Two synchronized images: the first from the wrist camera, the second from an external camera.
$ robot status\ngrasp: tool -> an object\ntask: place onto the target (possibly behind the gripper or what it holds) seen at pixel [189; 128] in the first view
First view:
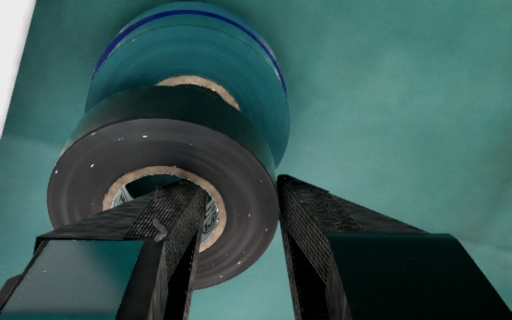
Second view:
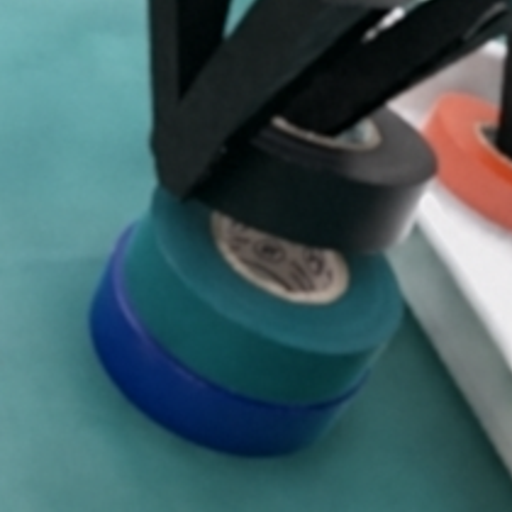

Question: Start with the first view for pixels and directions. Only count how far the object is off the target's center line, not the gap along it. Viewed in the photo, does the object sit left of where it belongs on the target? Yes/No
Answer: Yes
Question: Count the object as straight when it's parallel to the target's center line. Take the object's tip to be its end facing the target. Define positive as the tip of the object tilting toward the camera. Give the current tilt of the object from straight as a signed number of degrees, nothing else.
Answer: 9
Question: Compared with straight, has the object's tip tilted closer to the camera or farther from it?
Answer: Closer to the camera.
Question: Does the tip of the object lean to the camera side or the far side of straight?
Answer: It leans to the camera side, by 9°.
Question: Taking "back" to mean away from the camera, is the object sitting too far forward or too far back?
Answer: too far back
